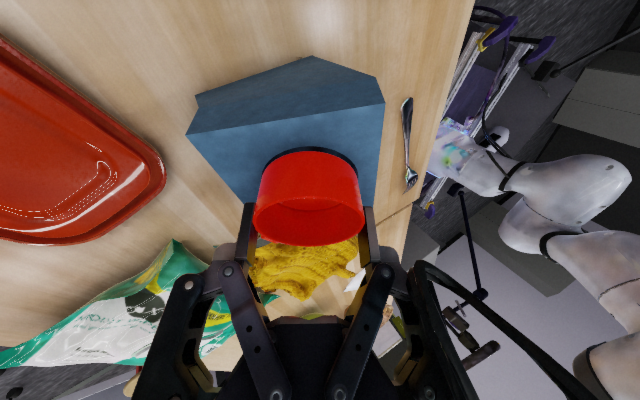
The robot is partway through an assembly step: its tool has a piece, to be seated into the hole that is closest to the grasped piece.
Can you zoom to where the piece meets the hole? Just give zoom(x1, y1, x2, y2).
zoom(200, 90, 370, 260)
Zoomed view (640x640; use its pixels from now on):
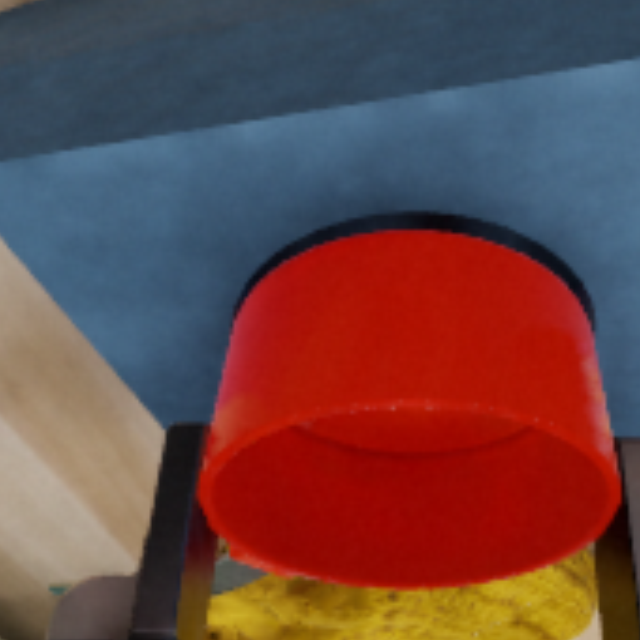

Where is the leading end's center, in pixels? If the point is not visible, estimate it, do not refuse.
(414, 355)

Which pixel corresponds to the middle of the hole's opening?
(416, 351)

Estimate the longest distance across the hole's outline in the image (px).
364

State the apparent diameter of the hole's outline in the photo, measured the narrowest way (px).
232

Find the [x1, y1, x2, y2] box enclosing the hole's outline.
[232, 212, 596, 445]

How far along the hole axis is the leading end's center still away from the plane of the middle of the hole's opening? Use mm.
4.4 mm

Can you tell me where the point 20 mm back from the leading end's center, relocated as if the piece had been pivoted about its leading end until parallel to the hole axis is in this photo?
(415, 439)

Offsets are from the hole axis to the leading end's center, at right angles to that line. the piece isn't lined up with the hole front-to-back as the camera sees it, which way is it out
forward, toward the camera

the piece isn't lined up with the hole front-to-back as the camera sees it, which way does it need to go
back, away from the camera

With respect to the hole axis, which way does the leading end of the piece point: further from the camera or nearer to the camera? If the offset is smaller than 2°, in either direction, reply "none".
none

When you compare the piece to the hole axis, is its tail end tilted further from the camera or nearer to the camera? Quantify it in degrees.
1° further
